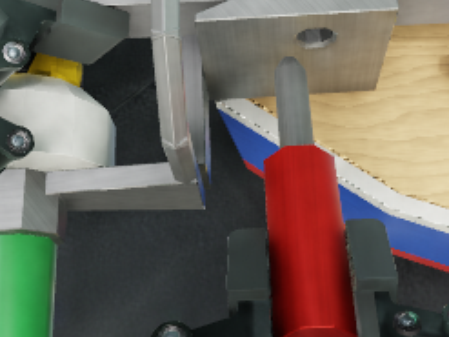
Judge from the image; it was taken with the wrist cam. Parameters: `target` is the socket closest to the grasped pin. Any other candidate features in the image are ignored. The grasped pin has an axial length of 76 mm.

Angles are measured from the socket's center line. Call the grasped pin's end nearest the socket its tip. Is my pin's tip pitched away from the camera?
Yes.

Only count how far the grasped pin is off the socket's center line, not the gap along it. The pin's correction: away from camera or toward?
Toward the camera.

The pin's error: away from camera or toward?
Away from the camera.

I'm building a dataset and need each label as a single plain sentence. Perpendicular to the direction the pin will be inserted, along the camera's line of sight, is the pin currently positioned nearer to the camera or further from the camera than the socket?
It is positioned further from the camera.

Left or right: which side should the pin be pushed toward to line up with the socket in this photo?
right

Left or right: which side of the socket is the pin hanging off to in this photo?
left

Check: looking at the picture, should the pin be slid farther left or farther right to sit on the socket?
Farther right
